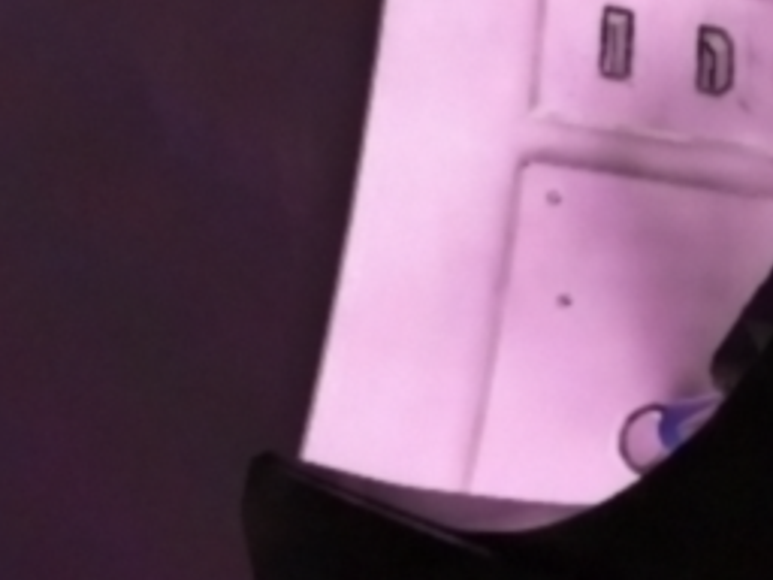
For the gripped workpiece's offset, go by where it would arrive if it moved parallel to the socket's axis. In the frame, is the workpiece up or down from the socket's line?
It's up from the line in the frame.
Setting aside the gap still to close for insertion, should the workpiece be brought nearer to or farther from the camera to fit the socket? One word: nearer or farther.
nearer
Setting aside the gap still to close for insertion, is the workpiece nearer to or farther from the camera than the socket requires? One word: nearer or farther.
farther
